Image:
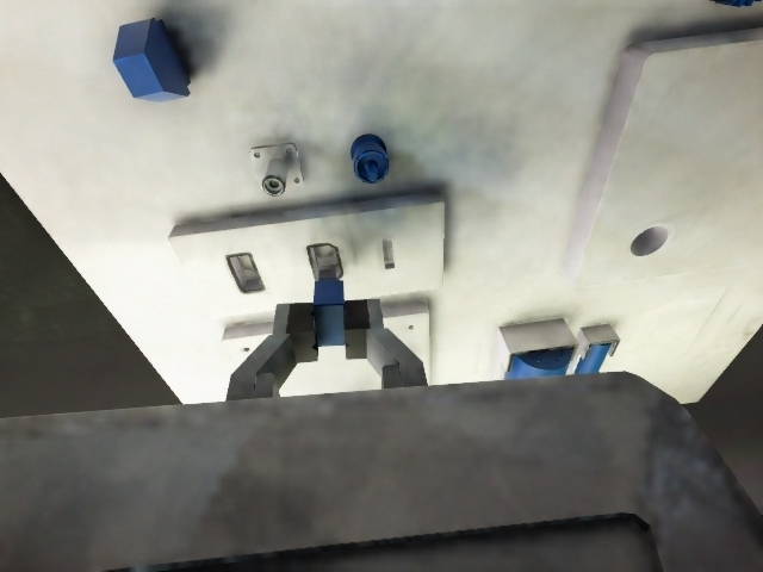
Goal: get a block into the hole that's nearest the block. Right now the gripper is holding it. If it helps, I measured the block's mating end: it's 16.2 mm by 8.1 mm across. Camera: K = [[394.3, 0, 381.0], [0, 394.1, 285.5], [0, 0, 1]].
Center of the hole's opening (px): [326, 264]
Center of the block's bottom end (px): [330, 293]
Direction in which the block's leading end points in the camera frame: [-0.11, -0.54, 0.83]
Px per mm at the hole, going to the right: 2.2
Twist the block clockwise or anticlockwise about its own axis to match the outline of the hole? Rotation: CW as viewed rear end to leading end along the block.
Anticlockwise
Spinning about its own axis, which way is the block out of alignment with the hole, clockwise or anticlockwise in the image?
It's out clockwise.
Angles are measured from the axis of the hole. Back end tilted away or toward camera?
toward
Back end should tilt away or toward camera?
away
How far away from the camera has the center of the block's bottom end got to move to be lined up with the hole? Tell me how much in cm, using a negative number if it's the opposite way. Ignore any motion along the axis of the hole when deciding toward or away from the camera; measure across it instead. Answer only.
-0.5
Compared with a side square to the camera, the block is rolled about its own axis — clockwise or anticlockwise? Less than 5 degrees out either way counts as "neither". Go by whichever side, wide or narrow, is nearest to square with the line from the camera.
neither
